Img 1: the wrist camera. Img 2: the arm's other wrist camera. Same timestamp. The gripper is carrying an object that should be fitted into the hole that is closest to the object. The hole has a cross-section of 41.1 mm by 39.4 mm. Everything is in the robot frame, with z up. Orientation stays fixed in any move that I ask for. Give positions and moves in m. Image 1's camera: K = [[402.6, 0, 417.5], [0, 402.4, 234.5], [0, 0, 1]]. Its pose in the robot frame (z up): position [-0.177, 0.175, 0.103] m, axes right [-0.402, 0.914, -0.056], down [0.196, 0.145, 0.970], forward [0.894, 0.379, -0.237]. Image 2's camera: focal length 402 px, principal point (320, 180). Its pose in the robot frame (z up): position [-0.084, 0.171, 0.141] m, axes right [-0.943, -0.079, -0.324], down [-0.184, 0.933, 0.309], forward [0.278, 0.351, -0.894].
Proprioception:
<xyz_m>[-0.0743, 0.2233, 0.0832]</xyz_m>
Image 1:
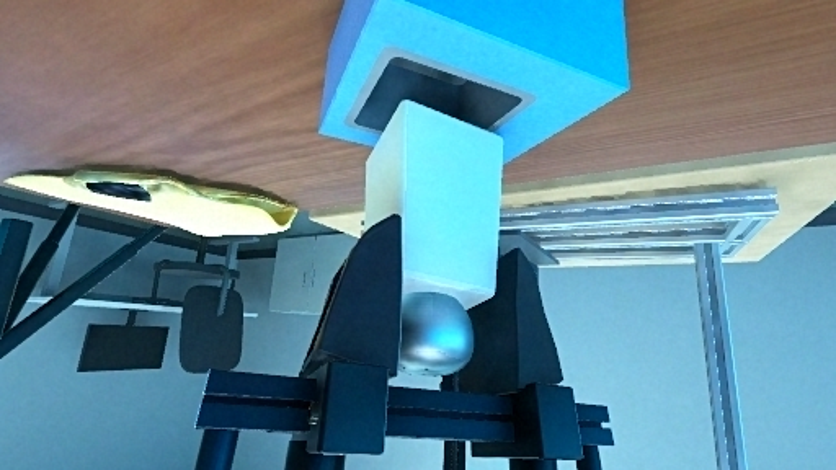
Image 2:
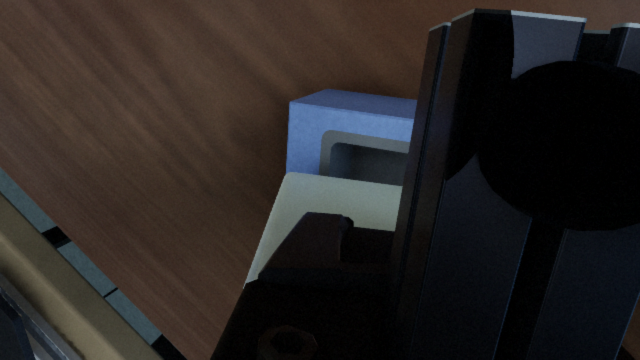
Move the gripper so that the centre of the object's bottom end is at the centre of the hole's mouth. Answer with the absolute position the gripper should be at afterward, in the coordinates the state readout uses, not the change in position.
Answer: [-0.0873, 0.2171, 0.0775]

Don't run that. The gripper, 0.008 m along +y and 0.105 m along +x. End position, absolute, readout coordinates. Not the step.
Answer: [0.0307, 0.2313, 0.0832]
